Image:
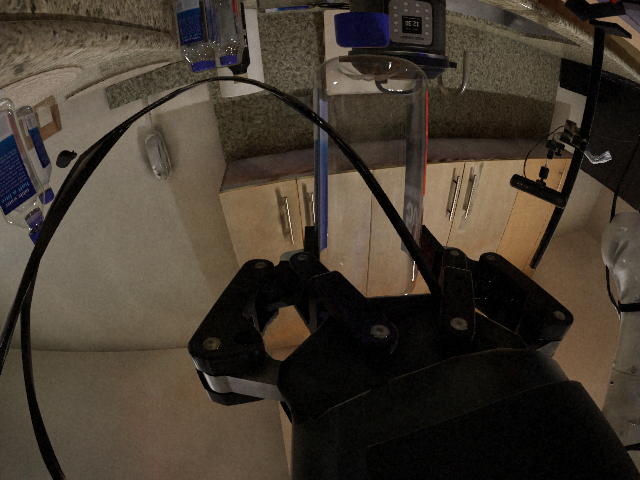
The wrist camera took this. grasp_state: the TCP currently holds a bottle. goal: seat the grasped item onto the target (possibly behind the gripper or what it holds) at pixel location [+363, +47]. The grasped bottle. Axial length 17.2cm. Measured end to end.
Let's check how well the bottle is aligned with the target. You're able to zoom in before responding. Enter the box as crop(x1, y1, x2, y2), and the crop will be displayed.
crop(270, 10, 470, 210)
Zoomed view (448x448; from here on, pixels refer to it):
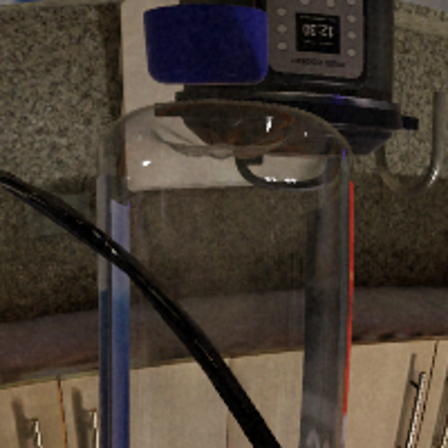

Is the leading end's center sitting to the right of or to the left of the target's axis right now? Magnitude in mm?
right, 3.0 mm

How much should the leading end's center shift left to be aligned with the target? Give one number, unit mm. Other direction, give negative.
3.0

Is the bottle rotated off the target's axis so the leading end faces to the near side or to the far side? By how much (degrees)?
far side, 20°
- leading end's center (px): x=221, y=126
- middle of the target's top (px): x=208, y=84
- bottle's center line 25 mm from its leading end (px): x=222, y=218
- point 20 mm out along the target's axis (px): x=210, y=156
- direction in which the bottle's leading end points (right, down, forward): [-0.01, -0.95, -0.32]
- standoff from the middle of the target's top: 11.6 mm
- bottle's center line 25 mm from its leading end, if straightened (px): x=222, y=217
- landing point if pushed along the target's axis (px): x=220, y=84
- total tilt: 20°
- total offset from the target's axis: 4.5 mm
